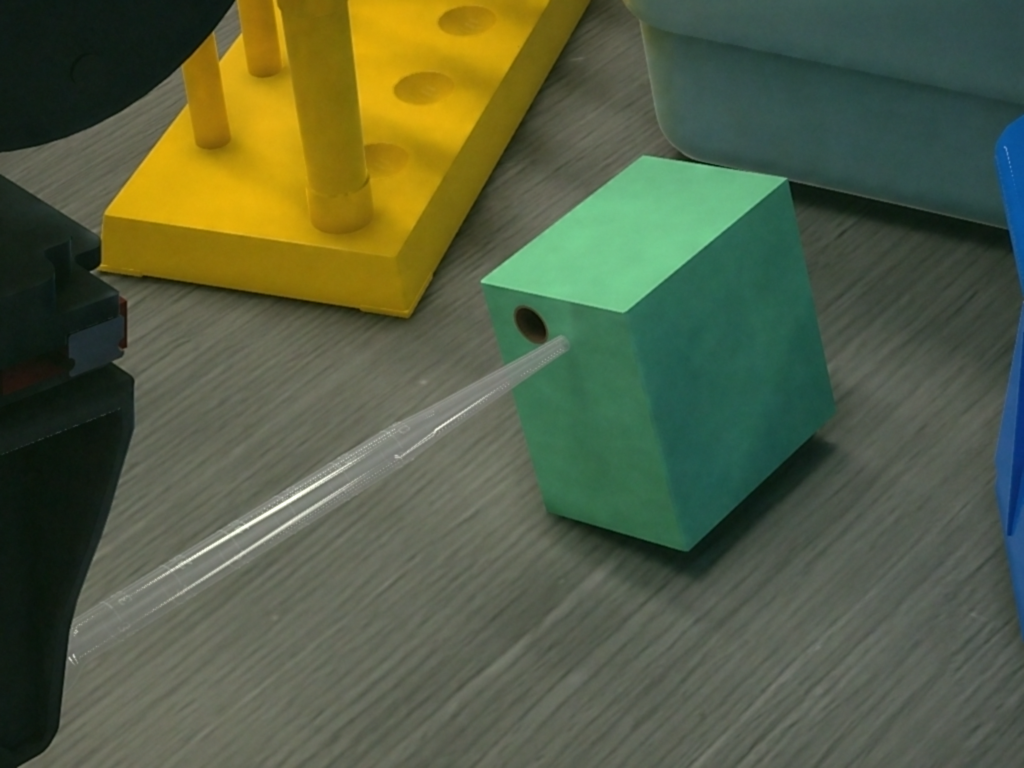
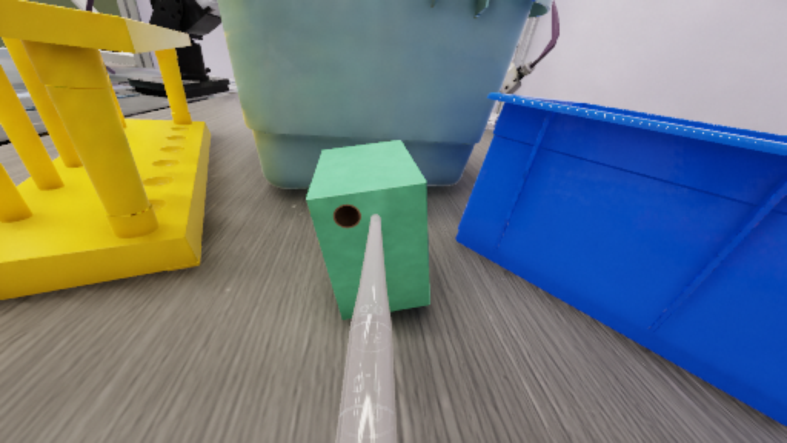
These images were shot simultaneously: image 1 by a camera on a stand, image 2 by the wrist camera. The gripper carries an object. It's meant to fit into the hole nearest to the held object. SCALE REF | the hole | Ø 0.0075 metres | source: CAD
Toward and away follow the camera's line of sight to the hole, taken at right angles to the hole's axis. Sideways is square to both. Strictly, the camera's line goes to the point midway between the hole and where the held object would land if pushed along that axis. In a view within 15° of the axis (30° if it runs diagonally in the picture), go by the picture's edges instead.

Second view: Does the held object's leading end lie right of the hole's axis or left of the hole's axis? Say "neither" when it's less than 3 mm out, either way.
Right
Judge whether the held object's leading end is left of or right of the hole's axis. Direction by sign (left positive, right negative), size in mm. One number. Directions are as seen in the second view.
-9
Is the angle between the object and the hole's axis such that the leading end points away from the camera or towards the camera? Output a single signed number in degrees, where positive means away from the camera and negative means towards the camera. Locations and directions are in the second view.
4
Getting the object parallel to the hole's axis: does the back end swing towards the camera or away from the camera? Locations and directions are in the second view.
Away
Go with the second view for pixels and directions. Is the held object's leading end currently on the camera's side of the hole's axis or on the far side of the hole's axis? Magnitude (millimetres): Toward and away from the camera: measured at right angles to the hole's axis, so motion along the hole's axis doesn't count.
Far side, 1 mm
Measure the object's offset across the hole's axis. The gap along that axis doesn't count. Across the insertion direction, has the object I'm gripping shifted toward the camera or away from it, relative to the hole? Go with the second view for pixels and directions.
It has shifted away from the camera.
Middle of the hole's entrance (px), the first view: (530, 324)
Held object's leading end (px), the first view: (564, 342)
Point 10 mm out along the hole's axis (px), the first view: (497, 351)
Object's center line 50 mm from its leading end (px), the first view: (365, 465)
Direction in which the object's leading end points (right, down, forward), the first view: [0.71, -0.44, 0.54]
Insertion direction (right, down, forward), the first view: [0.64, -0.52, 0.57]
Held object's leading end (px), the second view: (375, 218)
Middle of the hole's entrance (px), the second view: (347, 216)
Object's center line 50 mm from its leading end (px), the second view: (369, 372)
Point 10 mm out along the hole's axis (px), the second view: (346, 234)
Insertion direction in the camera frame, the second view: [-0.13, -0.51, 0.85]
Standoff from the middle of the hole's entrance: 1 mm
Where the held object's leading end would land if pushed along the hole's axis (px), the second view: (375, 217)
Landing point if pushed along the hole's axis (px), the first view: (566, 340)
